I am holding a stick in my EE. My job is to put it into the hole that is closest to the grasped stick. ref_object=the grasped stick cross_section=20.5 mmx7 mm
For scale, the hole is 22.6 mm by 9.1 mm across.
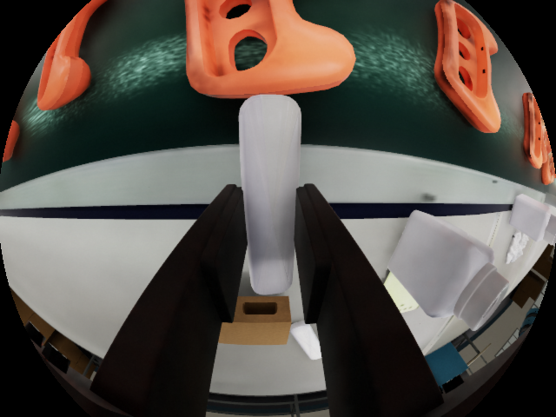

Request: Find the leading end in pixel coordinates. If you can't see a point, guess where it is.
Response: (271,290)
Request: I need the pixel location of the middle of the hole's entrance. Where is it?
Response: (259,308)
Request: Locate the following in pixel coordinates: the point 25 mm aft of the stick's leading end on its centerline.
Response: (271,254)
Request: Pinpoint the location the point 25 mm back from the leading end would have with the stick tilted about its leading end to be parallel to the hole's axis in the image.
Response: (272,259)
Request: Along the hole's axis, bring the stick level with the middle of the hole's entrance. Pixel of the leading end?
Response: (271,314)
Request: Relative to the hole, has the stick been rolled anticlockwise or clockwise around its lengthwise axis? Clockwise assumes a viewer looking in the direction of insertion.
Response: anticlockwise
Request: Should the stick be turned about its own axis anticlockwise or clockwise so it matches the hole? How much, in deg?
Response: clockwise, 7.4°
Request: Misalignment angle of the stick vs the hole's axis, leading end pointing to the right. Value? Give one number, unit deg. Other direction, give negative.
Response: 0.3
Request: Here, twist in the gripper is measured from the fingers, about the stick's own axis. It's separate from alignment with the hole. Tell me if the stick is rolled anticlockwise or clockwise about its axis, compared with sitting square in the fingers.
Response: anticlockwise
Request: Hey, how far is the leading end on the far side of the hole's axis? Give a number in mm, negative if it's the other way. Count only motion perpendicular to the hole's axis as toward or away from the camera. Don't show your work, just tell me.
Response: -5
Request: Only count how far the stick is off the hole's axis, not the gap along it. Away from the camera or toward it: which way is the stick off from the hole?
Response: toward
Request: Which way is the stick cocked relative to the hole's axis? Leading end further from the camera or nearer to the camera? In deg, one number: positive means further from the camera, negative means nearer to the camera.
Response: -7.3
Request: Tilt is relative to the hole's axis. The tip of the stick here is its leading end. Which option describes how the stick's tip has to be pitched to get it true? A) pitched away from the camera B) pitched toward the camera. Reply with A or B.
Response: A
